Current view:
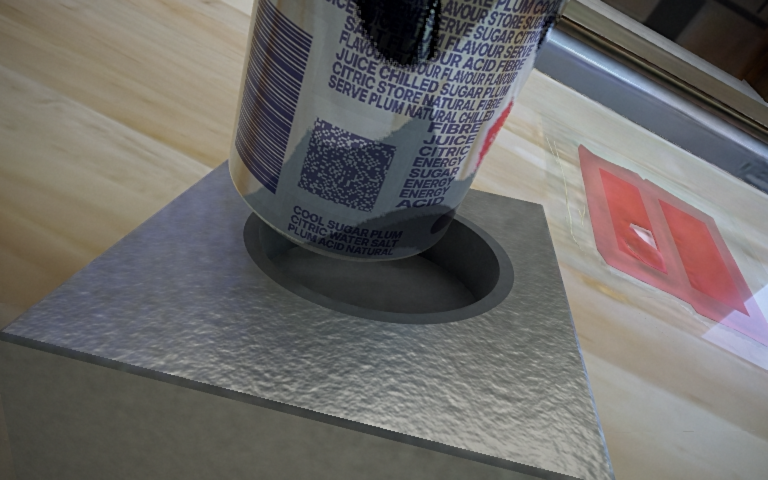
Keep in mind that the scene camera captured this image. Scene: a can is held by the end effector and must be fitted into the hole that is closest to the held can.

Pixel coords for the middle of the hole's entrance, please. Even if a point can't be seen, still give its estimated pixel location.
(381, 241)

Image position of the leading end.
(339, 194)

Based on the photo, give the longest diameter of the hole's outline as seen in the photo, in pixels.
244 px

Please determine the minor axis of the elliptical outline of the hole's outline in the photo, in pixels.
114 px

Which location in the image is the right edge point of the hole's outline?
(498, 262)

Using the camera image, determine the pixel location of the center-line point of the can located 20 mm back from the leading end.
(363, 124)

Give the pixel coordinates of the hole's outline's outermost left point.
(262, 220)

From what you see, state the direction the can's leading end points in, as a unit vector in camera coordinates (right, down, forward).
[-0.31, 0.70, 0.64]

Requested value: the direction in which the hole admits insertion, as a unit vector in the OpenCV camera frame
[-0.18, 0.87, 0.46]

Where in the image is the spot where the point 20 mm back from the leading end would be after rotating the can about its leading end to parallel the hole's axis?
(352, 112)

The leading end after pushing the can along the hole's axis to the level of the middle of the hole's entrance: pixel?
(335, 220)

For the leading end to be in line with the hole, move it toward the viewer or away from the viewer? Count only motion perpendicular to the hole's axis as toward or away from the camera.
toward

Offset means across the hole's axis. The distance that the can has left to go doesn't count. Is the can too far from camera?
Yes

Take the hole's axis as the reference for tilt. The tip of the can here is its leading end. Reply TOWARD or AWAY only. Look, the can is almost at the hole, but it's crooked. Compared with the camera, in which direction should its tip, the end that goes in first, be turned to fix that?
TOWARD

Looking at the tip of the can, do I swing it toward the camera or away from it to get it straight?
Toward

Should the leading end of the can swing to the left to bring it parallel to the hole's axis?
no

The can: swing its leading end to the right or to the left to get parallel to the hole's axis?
right
